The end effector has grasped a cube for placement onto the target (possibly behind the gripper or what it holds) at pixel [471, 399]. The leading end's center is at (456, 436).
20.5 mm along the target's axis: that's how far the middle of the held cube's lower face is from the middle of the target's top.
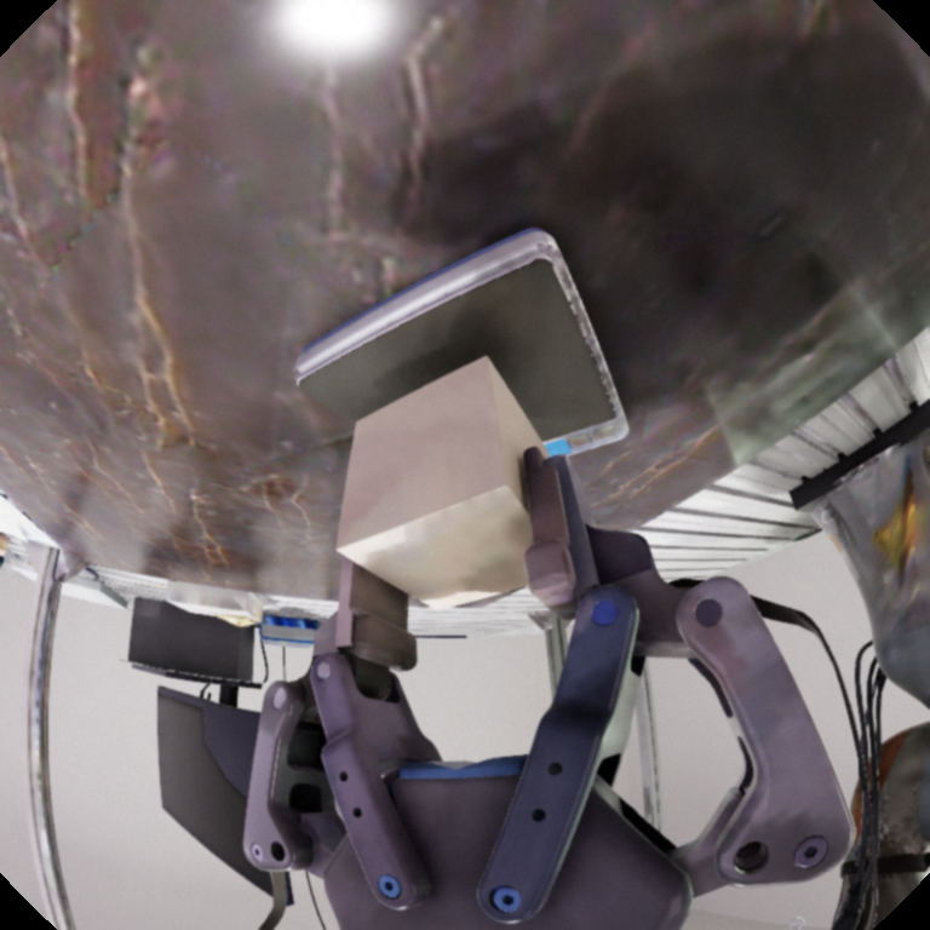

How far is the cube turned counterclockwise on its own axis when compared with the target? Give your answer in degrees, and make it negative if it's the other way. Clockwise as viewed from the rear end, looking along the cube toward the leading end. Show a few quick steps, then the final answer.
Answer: Across its leading end, its midline runs from (398, 462) to (521, 408)
Matched to the target, that would run from (398, 462) to (521, 408)
So it's rolled about 0°
Answer: 0
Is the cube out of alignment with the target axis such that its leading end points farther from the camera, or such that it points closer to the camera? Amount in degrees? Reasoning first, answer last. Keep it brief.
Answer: If it were straight, the cube would be seen about 57° from end-on
It's seen about 45° from end-on
Its rear end leans 57 - 45 = 12° closer to the camera, so its leading end points farther from the camera
Answer: 12 degrees farther
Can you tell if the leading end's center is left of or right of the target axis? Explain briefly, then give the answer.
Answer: Leading end at (456, 436), target at (471, 399)
Gap along the axis ≈ 20.5 mm
Pushed straight on, it lands at (453, 391)
Its miss has a component of 17.2 px left
Scale that way ≈ 2.62 px/mm
Offset = 17.2 / 2.62 = 6.6 mm
Answer: left
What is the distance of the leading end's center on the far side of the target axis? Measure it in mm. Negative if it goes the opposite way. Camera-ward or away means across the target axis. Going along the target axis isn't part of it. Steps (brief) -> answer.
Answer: Leading end at (456, 436), target at (471, 399)
Gap along the axis ≈ 20.5 mm
Pushed straight on, it lands at (453, 391)
Its miss has a component of 9.6 px closer to the camera
Scale that way ≈ 1.63 px/mm
Offset = 9.6 / 1.63 = 5.9 mm
Answer: -5.9
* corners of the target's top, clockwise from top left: (291, 383), (550, 254), (619, 419), (429, 480)
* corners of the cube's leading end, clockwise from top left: (355, 421), (486, 354), (548, 451), (435, 496)
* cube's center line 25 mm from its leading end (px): (459, 493)
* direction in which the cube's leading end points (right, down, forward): [-0.05, -0.75, 0.66]
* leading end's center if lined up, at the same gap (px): (475, 444)
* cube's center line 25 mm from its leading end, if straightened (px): (461, 501)
